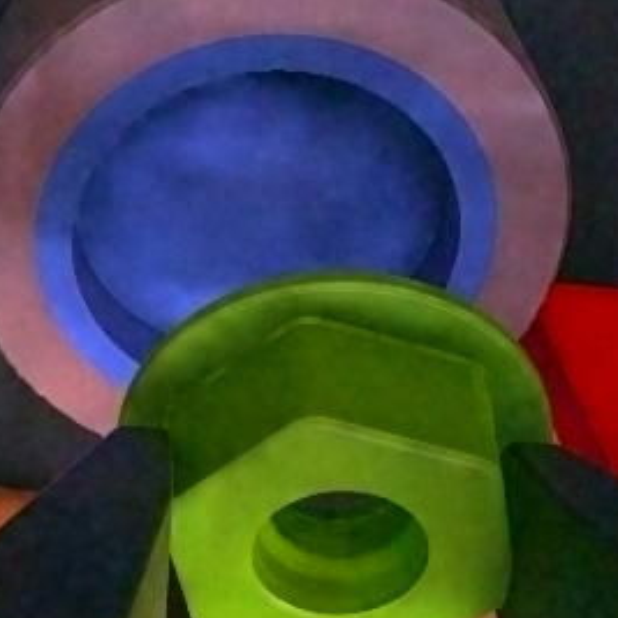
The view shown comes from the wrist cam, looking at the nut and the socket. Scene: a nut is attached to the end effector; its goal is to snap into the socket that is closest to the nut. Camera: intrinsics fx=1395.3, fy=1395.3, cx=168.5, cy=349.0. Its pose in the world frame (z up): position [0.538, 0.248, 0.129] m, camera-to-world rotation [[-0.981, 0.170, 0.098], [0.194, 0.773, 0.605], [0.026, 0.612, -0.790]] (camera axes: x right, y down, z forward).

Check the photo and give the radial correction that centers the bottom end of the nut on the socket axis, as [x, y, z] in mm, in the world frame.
[2.8, -3.7, 0.0]
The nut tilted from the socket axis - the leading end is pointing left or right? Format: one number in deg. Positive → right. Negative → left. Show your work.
Leading end at (331, 442)
10 mm back along its center line: (338, 531)
If it were straight, that would be at (346, 531)
The difference has a component of 8.7 px left
At about 13.42 px/mm, that's 8.7 / 13.42 = 0.6 mm
Its rear end leans asin(0.6 / 10) = 3° that way, so its leading end points right
Answer: 3
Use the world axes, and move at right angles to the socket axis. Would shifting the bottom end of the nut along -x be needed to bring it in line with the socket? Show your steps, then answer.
Move right ≈ -2.8 mm, along [-1.00, 0.01, 0.00]
Move to the far side ≈ -3.6 mm, along [0.01, 1.00, 0.00]
x: -2.8 × -1.0 + -3.6 × 0.01 = 2.8 mm
Answer: No
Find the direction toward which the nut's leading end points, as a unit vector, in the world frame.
[-0.06, 0.01, -1.00]
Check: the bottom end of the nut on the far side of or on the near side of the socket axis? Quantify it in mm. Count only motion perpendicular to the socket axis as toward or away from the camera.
3.6 mm to the far side
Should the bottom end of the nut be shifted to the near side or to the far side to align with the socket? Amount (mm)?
3.6 mm to the near side
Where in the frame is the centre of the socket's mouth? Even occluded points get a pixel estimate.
(265, 247)
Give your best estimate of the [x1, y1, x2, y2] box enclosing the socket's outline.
[71, 70, 459, 397]
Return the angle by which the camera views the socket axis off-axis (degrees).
34
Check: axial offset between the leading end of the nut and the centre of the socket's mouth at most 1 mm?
No
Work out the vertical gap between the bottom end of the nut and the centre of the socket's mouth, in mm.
23.8
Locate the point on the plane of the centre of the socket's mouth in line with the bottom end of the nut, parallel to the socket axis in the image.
(301, 274)
